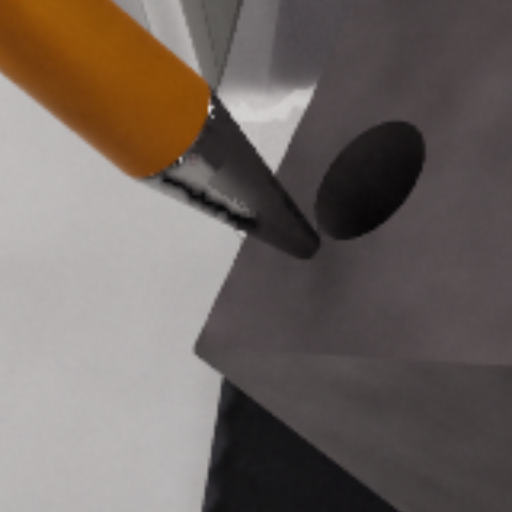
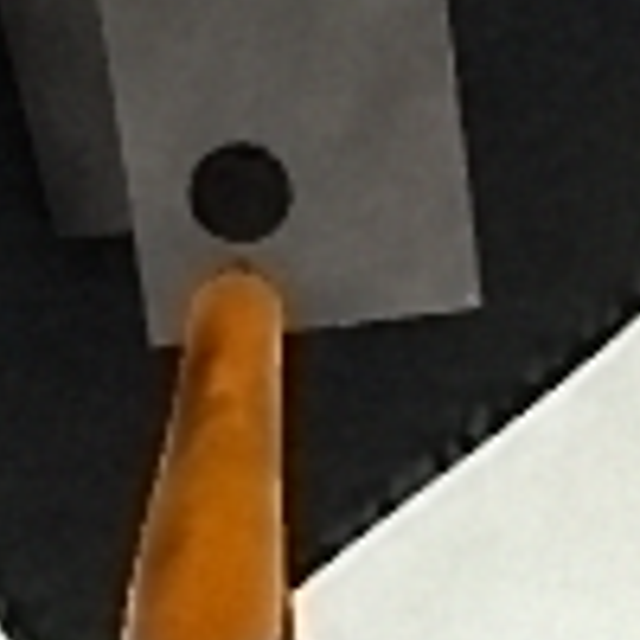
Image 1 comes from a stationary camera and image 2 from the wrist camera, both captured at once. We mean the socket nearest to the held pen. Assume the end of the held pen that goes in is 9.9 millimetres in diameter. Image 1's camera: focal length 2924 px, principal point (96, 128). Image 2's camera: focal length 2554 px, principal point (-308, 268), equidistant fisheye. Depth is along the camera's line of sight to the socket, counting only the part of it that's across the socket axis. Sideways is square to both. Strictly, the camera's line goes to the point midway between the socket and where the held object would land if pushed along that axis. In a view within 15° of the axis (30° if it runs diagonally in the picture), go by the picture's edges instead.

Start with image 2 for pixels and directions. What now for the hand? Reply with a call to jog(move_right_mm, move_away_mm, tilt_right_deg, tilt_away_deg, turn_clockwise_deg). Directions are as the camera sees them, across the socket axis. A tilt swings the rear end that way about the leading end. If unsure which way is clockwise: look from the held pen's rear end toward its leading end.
jog(-0.6, -7.9, 0, 0, 0)
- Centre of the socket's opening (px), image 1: (369, 179)
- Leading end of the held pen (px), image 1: (310, 249)
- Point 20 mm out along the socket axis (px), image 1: (212, 46)
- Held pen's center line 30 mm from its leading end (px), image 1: (63, 43)
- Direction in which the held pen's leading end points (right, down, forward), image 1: [0.67, 0.55, 0.49]
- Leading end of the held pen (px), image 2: (241, 265)
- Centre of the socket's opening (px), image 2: (240, 193)
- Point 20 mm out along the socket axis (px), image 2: (236, 245)
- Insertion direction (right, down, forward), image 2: [0.22, -0.30, 0.93]
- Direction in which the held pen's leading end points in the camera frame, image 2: [0.23, -0.29, 0.93]
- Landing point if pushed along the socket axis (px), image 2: (241, 261)
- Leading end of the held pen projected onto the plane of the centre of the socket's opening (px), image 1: (324, 260)
